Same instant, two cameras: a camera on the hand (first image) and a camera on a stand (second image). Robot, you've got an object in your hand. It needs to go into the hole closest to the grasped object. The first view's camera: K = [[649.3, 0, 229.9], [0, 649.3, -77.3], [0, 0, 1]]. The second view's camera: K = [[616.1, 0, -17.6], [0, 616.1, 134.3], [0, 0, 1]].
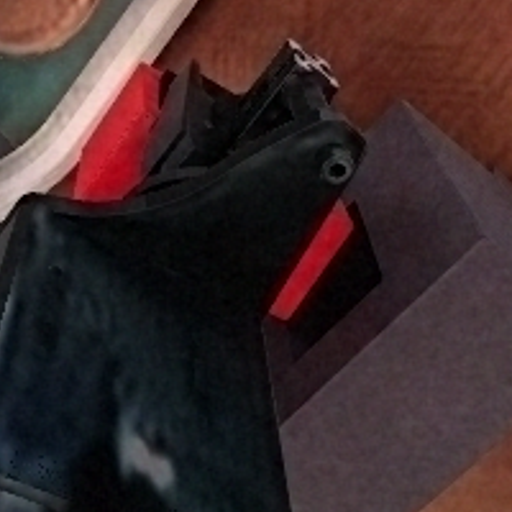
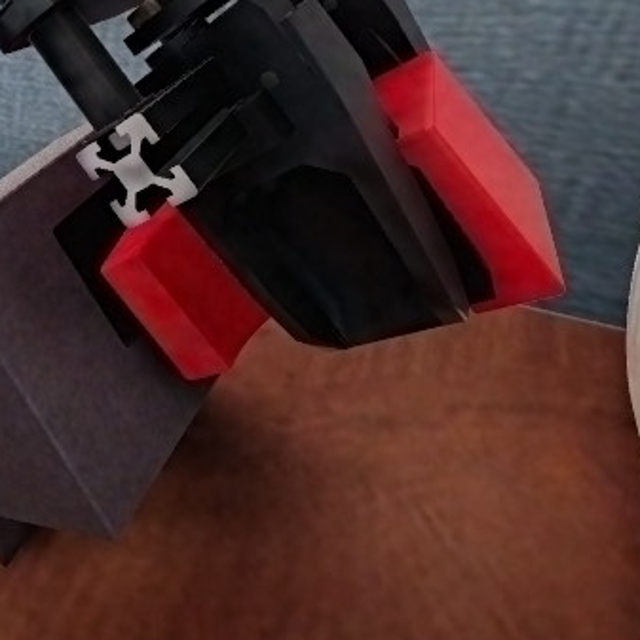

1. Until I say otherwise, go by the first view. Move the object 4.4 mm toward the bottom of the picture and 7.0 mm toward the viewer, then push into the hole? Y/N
No. Swing the object's tail end 7.9° toward the top of the picture, pivoting on its leading end. Turn it 5.6° clockwise, as seen from its tail end. Then make that move, and slide it straight in.
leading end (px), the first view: (307, 237)
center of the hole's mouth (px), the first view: (326, 275)
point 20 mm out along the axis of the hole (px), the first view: (266, 230)
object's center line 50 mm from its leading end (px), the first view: (143, 149)
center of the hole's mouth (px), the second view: (126, 251)
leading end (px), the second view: (165, 281)
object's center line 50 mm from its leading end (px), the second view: (419, 184)
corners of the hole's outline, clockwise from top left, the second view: (51, 230), (126, 165), (192, 269), (127, 350)
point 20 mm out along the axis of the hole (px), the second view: (201, 229)
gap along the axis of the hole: 5.7 mm
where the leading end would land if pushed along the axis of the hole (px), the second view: (145, 285)
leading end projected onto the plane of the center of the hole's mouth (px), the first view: (323, 250)
